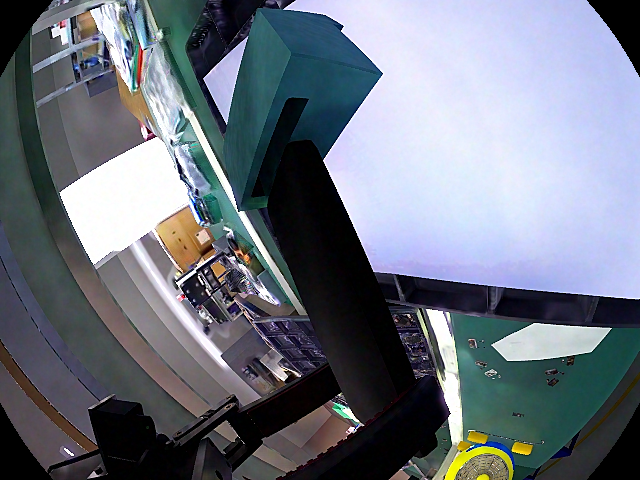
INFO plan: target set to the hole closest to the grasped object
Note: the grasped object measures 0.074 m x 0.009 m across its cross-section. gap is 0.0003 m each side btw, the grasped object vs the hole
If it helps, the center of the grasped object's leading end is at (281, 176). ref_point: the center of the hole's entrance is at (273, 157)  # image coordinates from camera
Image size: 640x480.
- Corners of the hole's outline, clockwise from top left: (287, 97), (309, 98), (265, 195), (250, 198)
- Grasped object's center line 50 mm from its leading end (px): (316, 263)
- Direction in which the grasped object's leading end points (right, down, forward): [-0.38, -0.91, 0.16]
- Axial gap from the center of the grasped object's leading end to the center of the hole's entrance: 4.2 mm
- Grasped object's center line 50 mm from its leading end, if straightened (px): (315, 262)
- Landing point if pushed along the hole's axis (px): (278, 170)
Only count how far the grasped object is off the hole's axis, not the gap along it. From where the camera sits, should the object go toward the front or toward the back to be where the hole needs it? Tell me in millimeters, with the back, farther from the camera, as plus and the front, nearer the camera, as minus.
-13.3 mm
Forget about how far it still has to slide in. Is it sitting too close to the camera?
No
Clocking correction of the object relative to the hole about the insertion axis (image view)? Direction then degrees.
CW 7 deg
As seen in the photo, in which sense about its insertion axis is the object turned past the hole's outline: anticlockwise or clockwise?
anticlockwise
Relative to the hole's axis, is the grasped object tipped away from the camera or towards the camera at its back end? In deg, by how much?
Away, 5°
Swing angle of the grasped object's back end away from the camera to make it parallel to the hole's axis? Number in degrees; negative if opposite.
-5
